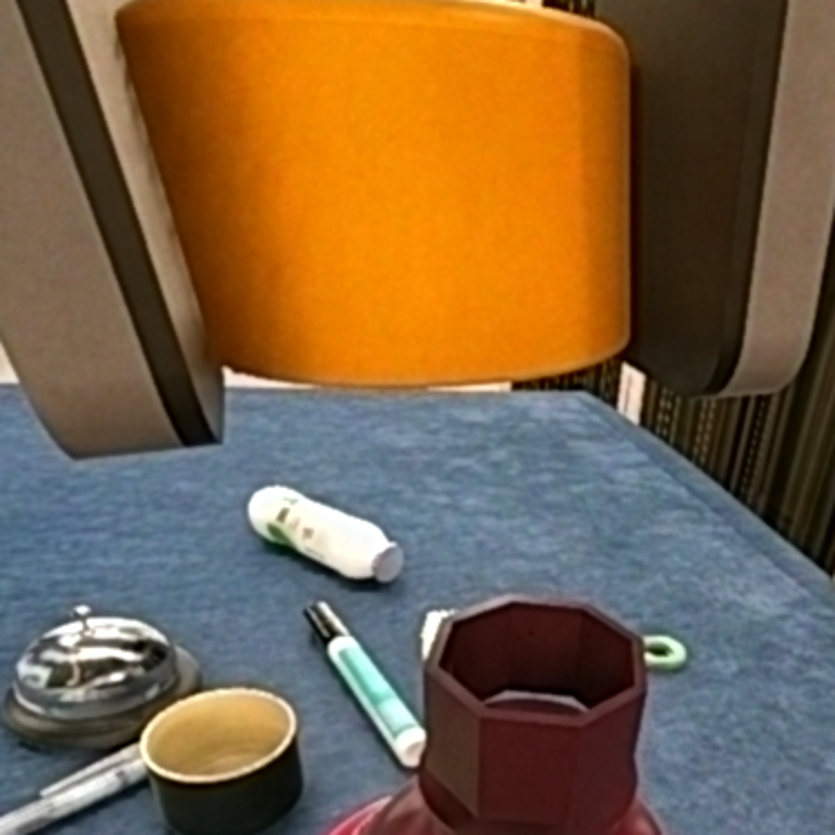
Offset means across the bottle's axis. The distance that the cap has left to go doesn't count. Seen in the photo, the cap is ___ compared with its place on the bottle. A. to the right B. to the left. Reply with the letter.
B
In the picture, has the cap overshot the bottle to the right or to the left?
It has overshot to the left.
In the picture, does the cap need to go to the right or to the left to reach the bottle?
It needs to go to the right.
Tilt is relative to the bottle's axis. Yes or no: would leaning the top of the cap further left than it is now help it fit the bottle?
no
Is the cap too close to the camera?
Yes.
